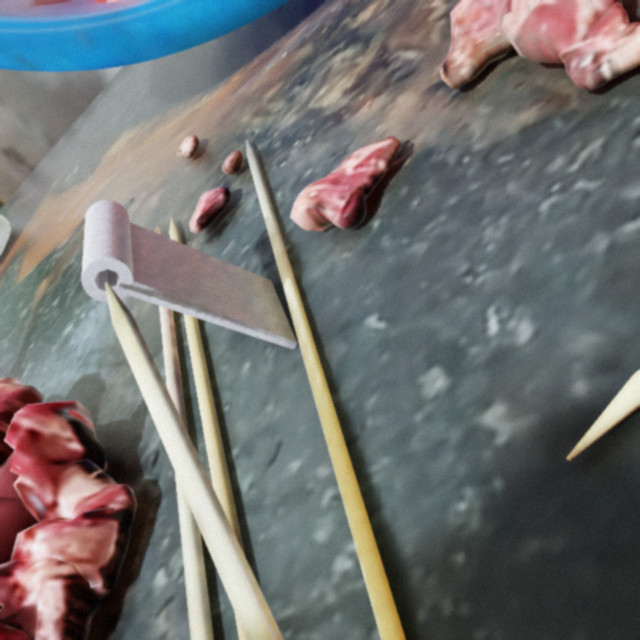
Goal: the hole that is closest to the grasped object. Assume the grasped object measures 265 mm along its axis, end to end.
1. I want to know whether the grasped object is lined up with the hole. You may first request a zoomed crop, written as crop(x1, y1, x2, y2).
crop(30, 230, 140, 340)
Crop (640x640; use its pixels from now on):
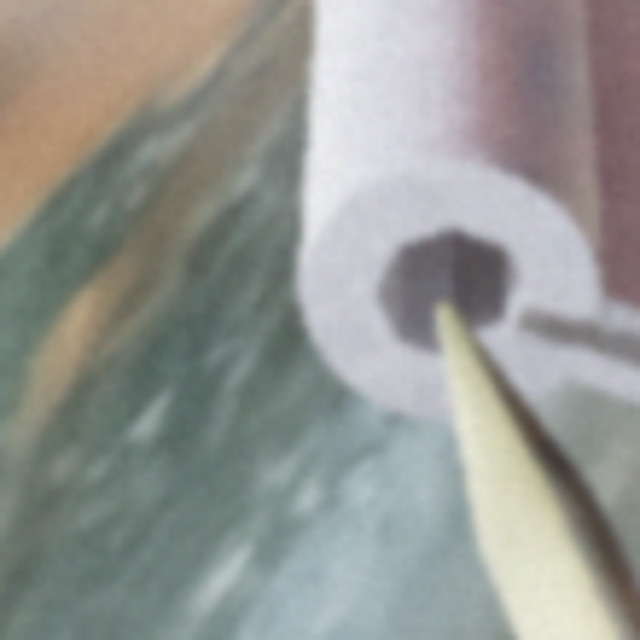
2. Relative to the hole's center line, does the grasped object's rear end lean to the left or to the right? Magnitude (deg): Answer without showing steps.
Right, 13 degrees
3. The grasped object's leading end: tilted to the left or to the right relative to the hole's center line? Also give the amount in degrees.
Left, 13 degrees
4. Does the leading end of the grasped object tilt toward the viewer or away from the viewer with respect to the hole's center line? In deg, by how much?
Toward, 7 degrees
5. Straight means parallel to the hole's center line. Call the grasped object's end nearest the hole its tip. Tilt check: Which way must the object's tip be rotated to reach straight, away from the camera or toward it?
The tip must be rotated 7° away from the camera.
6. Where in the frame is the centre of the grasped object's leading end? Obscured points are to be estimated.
(445, 309)
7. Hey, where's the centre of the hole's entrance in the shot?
(452, 294)
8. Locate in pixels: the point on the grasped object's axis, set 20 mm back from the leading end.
(575, 602)
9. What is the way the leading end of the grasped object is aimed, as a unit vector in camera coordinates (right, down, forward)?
[-0.44, -0.57, 0.69]
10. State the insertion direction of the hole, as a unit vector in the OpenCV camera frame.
[-0.24, -0.49, 0.84]
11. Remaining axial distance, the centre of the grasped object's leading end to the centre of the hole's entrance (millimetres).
1 mm
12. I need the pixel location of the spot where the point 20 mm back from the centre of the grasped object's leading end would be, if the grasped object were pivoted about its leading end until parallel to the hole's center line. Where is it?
(445, 557)
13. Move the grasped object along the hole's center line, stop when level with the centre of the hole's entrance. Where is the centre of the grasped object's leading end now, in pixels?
(445, 296)
